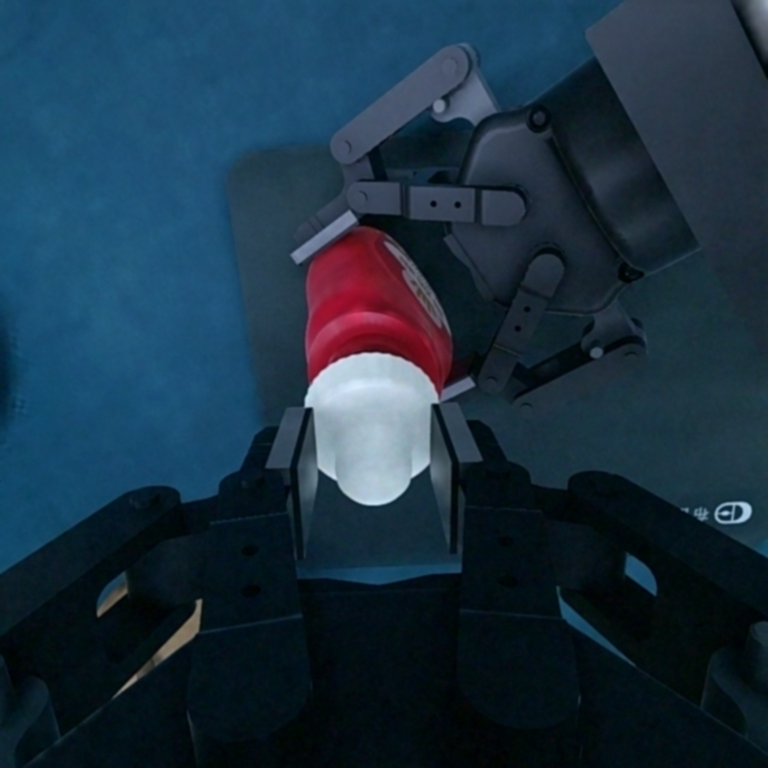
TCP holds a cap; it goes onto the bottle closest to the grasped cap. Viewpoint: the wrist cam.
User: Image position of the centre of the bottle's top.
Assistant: (371, 391)
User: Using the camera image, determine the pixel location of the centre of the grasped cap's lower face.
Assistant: (372, 409)
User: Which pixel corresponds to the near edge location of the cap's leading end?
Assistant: (381, 352)
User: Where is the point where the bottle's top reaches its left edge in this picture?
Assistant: (321, 385)
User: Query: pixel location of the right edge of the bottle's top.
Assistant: (421, 398)
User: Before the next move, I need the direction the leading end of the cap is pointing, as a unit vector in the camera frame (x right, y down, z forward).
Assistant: [-0.03, -0.55, 0.83]
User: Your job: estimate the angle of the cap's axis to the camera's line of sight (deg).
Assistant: 36.0°
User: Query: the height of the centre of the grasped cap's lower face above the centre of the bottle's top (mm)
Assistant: 8.3 mm
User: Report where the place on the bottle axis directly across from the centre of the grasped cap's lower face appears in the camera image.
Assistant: (370, 401)
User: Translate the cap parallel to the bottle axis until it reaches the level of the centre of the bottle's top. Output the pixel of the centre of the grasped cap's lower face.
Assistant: (373, 399)
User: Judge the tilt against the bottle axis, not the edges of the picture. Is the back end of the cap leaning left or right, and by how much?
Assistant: Right, 5.2°
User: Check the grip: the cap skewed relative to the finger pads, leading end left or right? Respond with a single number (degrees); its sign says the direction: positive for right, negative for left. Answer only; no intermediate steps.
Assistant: 0.3
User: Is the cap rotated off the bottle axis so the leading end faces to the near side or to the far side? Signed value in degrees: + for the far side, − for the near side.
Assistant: -13.6
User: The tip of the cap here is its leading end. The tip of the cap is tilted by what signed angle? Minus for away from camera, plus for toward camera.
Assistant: +13.6°
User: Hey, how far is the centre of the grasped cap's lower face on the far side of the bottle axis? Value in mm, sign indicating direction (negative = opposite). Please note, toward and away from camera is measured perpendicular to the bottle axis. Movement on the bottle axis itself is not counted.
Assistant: 2.4
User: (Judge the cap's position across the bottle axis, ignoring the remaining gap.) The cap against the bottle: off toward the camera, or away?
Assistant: away
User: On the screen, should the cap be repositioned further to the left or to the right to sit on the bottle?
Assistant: It should be repositioned further to the left.
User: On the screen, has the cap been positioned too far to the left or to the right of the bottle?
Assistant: It has been positioned too far to the right.
